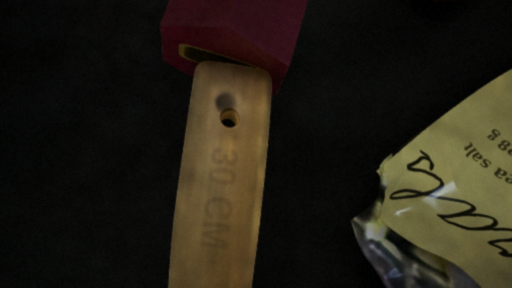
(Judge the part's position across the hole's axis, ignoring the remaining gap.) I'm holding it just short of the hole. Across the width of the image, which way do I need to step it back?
To the left.

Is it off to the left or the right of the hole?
right

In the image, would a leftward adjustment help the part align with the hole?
Yes

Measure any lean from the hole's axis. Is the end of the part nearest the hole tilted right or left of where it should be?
left

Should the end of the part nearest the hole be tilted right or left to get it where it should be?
right

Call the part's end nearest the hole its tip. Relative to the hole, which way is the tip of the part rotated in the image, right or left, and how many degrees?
Left, 10 degrees

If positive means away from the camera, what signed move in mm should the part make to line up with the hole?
+2 mm
